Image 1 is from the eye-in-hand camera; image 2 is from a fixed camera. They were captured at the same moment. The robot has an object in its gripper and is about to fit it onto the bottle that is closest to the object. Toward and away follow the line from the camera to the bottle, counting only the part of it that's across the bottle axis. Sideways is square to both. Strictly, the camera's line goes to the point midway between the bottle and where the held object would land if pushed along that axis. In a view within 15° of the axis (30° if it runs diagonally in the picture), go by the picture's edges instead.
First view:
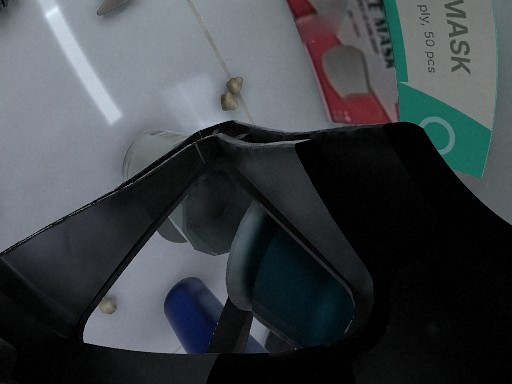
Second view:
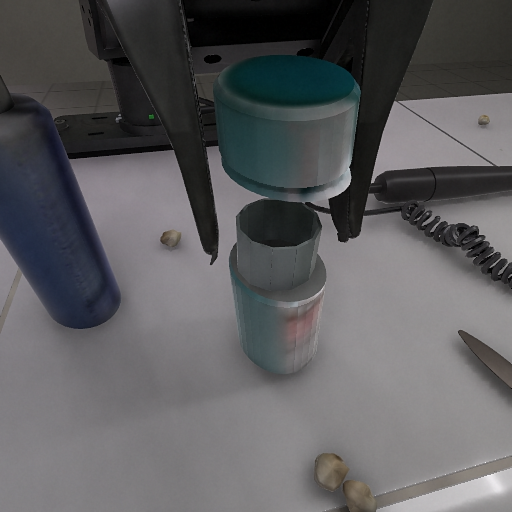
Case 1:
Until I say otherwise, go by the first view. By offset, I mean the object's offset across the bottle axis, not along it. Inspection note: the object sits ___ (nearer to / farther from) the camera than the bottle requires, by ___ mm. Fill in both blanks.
Farther from, 1.5 mm
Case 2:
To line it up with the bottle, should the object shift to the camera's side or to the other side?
the camera's side
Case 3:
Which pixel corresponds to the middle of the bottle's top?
(227, 212)
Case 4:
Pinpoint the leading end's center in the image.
(290, 237)
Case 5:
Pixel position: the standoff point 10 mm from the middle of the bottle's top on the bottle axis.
(245, 224)
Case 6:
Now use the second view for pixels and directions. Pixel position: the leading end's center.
(284, 162)
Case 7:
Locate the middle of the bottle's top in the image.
(278, 221)
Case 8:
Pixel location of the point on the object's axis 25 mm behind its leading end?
(291, 71)
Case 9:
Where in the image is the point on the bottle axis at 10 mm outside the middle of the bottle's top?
(280, 197)
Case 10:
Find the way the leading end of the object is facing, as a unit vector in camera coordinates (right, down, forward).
[-0.01, 0.73, 0.69]
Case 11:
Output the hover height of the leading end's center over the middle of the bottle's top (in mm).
24.6 mm
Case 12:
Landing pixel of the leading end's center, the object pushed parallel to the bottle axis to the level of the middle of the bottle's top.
(279, 226)
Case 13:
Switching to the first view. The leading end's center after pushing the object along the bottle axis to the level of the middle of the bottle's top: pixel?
(235, 206)
